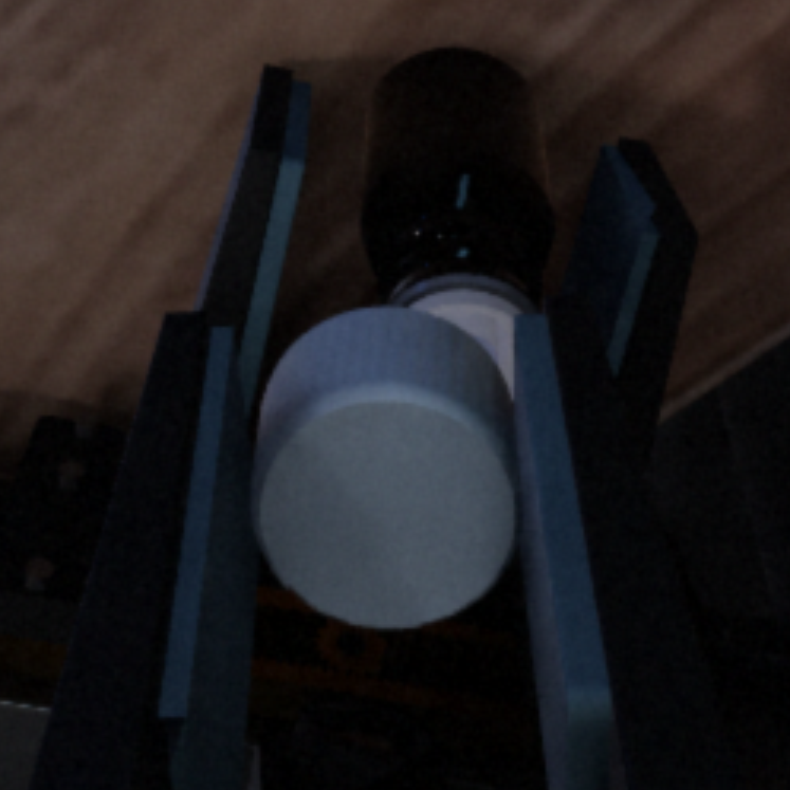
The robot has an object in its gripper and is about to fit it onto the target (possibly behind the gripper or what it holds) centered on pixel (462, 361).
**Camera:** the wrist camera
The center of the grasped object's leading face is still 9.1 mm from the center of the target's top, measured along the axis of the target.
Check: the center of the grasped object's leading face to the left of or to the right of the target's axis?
Left
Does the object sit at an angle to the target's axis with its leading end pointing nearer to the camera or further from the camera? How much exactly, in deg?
Further, 15 degrees
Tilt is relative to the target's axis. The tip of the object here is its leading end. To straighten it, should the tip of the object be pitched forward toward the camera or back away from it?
The tip should be pitched forward toward the camera.
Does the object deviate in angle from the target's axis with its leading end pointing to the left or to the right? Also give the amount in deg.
Left, 1 degree
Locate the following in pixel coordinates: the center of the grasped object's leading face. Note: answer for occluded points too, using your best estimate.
x=387, y=422
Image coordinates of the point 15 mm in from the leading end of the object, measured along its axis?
x=387, y=509
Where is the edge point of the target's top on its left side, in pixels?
x=387, y=360
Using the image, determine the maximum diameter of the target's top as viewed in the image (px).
151 px
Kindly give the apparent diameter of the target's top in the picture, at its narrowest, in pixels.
111 px
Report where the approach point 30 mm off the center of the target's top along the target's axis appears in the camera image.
x=473, y=598
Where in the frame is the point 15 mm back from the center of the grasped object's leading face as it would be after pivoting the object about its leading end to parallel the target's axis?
x=385, y=542
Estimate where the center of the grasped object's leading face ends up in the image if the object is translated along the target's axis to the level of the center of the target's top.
x=389, y=359
